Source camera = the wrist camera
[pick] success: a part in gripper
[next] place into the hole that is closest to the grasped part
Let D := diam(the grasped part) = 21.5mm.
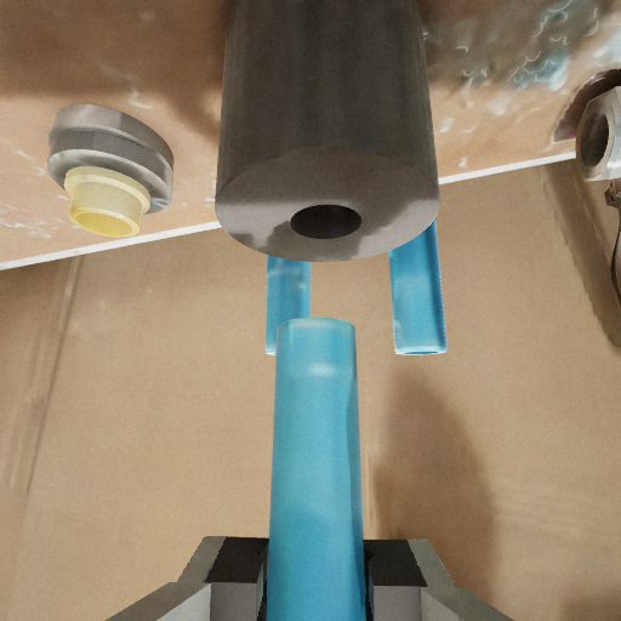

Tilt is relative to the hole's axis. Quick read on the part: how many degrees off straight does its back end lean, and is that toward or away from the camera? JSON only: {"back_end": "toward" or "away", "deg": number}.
{"back_end": "toward", "deg": 5}
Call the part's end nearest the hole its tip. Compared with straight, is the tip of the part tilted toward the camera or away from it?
The tip is tilted 5° away from the camera.
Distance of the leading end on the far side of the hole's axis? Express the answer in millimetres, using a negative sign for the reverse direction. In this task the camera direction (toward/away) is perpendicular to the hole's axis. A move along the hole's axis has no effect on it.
-5.8
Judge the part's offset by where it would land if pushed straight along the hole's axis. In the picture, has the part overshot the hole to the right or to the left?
It has overshot to the left.
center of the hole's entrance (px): (325, 223)
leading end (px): (316, 328)
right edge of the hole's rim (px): (361, 222)
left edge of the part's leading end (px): (277, 328)
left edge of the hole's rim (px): (290, 224)
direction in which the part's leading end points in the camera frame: [0.01, -0.95, 0.31]
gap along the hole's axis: 34.3 mm
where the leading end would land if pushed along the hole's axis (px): (315, 214)
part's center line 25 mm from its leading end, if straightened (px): (316, 423)
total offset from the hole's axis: 6.6 mm
